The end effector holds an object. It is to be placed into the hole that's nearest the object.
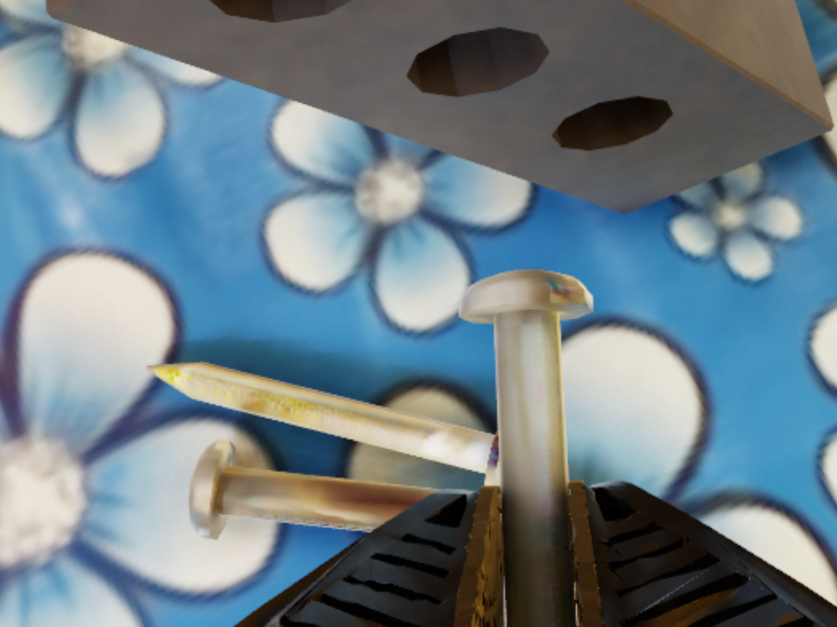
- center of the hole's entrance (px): x=478, y=63
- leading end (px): x=524, y=275
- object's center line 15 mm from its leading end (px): x=533, y=451
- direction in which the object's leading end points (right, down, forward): [-0.05, -0.96, 0.28]
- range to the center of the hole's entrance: 11.7 cm
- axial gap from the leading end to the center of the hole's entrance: 19.9 mm
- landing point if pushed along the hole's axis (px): x=481, y=73
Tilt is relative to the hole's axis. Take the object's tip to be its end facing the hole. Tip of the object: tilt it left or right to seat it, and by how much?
Left by 9°
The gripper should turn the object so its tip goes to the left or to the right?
So the tip goes to the left.
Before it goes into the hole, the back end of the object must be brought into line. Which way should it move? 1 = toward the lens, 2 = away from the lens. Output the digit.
1
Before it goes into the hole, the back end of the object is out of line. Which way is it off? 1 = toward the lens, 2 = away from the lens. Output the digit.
2
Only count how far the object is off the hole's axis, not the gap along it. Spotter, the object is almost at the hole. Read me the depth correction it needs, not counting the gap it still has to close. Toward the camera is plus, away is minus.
+2.0 mm
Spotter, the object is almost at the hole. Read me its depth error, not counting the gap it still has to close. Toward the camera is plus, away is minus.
-2.0 mm
